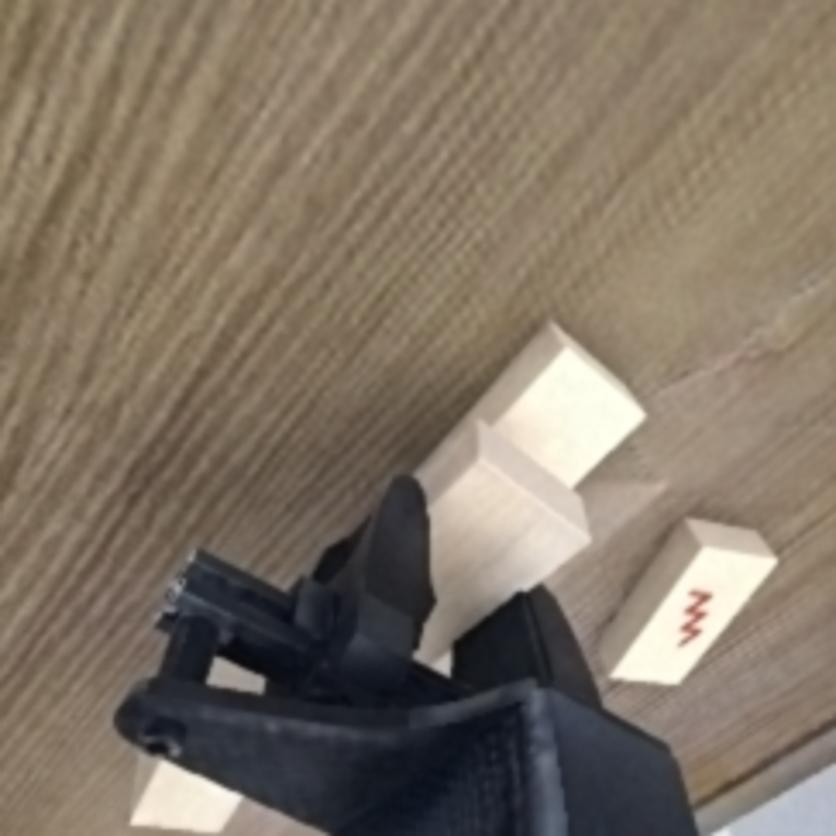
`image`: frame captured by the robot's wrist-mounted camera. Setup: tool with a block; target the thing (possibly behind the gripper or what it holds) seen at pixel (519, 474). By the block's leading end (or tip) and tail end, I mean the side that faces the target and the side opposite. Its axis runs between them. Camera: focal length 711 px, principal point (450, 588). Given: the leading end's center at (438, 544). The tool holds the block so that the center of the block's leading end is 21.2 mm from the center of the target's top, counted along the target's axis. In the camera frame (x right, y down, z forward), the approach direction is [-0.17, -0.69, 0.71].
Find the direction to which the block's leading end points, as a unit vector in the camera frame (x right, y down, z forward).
[-0.01, -0.70, 0.71]

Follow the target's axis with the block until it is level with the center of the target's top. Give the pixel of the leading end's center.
(424, 489)

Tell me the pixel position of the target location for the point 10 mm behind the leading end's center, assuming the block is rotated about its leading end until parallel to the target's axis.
(445, 574)

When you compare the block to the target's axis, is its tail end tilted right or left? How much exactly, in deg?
left, 9°

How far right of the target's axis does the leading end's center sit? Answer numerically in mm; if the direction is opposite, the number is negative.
-23.5

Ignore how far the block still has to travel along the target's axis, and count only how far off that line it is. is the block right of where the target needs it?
no
